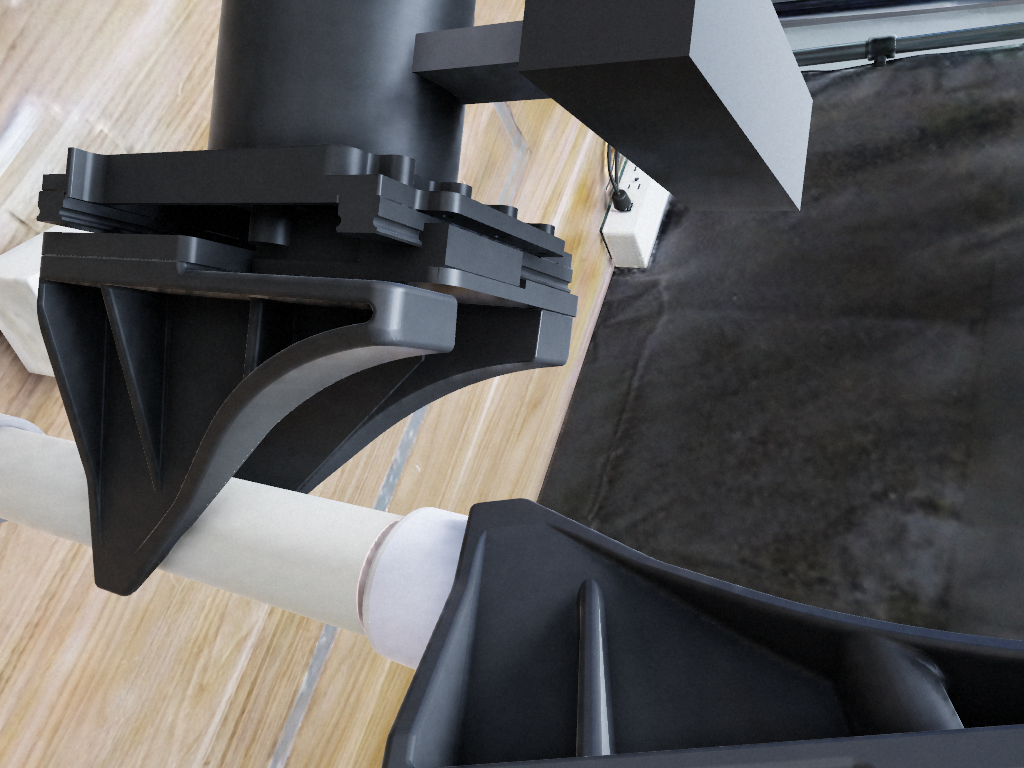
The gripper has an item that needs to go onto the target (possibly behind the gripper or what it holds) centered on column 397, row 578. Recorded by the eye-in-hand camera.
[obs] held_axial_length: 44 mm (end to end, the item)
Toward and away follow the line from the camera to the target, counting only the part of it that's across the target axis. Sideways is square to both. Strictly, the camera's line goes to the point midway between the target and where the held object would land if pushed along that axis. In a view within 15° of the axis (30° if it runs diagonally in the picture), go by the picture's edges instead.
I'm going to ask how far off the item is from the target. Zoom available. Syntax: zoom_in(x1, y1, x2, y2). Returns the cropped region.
zoom_in(320, 440, 580, 700)
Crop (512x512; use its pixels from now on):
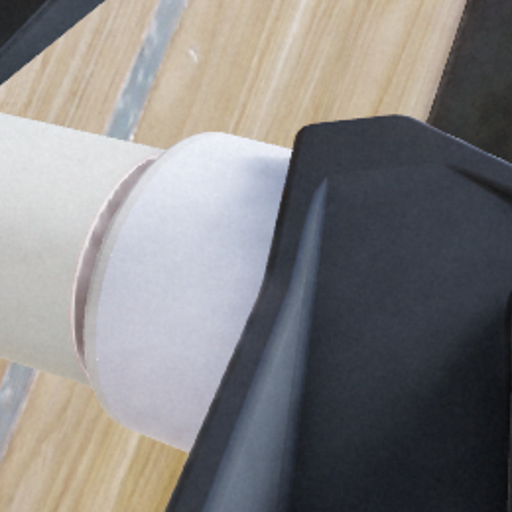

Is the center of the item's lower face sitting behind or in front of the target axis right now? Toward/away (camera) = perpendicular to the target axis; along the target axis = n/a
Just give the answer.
behind

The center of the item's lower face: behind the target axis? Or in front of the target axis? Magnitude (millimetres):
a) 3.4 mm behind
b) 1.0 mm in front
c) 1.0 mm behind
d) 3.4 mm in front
a

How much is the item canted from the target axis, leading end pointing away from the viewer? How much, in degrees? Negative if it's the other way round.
1
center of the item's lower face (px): (180, 278)
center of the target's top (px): (152, 272)
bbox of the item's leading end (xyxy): [79, 130, 266, 429]
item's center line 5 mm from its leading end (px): (216, 289)
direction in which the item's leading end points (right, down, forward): [-0.86, -0.12, 0.50]
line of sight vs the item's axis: 56°
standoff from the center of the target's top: 1.6 mm
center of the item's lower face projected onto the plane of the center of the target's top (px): (168, 275)
